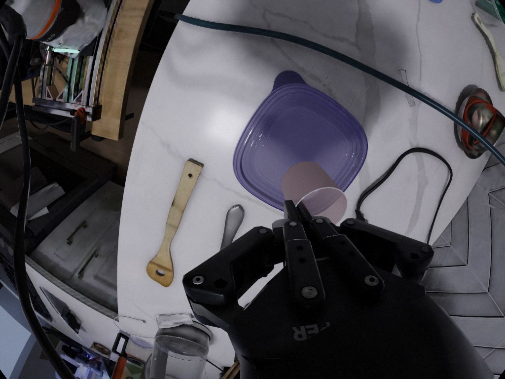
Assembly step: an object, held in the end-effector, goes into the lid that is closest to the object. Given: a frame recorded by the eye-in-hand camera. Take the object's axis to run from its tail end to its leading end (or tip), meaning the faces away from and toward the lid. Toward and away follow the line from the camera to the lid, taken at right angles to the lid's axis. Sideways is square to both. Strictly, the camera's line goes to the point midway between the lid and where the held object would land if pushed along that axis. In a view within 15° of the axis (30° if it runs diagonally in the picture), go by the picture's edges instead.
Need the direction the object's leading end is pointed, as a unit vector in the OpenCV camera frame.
[-0.11, -0.55, 0.83]
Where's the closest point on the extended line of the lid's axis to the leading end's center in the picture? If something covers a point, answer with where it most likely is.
[321, 184]
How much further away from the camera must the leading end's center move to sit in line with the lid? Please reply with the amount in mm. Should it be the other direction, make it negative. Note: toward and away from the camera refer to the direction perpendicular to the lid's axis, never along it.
14
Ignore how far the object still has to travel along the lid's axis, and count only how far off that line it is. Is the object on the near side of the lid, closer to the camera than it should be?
Yes
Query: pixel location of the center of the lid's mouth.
[304, 158]
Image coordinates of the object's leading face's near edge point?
[293, 164]
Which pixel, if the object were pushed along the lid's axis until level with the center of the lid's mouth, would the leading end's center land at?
[290, 155]
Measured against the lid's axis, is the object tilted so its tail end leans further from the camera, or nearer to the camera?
further
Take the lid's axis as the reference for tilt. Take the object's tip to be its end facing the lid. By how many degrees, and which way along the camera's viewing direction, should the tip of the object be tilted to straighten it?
10° away from the camera
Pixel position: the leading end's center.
[303, 180]
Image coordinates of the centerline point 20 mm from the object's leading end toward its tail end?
[309, 192]
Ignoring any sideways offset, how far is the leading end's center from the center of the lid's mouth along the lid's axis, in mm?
Unclear from this far: roughly 64 to 93 mm. A closer look would settle it.
